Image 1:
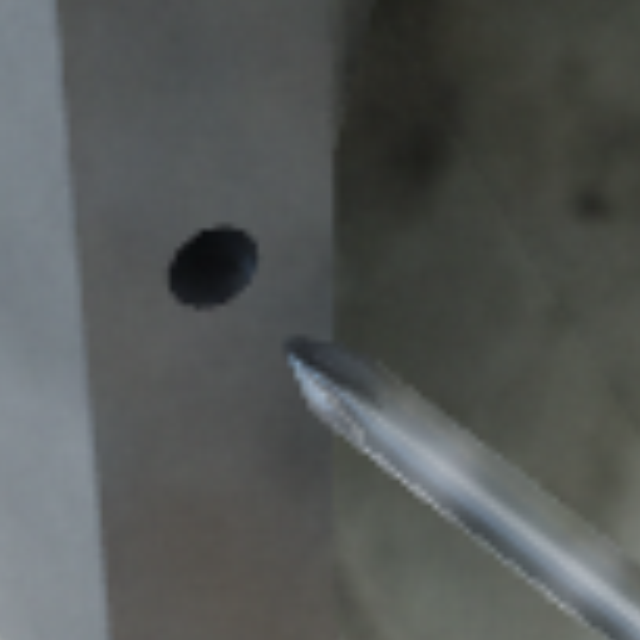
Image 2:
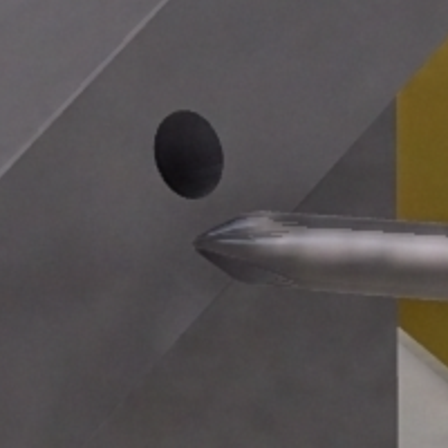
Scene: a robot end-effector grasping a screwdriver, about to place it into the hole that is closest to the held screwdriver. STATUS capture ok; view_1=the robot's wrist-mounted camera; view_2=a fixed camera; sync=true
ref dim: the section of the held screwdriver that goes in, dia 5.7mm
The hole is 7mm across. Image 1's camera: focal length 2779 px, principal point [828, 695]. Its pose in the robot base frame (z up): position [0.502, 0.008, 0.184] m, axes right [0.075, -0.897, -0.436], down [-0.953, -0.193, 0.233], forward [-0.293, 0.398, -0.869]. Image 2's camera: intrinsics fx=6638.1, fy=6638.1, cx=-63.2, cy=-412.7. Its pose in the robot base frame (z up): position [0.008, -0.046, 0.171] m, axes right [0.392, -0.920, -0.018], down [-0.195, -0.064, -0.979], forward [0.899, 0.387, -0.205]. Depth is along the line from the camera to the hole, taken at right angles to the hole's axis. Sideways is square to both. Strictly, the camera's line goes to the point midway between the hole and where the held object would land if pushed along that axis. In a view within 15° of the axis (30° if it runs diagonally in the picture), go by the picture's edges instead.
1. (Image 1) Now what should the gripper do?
Swing the screwdriver's rear end 11° left and 8° closer to the camera, pivoting on its leading end. Move the screwdriver 1 mm left and 8 mm closer to the camera. Then slide it straight in.
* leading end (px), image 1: [288, 342]
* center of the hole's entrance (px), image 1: [213, 267]
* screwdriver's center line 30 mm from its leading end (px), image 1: [570, 563]
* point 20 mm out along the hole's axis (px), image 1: [343, 428]
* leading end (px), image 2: [197, 243]
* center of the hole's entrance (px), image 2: [188, 154]
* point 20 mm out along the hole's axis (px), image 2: [357, 110]
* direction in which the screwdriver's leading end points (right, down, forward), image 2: [-0.70, 0.02, 0.72]
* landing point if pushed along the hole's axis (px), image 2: [174, 249]
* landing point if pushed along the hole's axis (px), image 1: [271, 322]
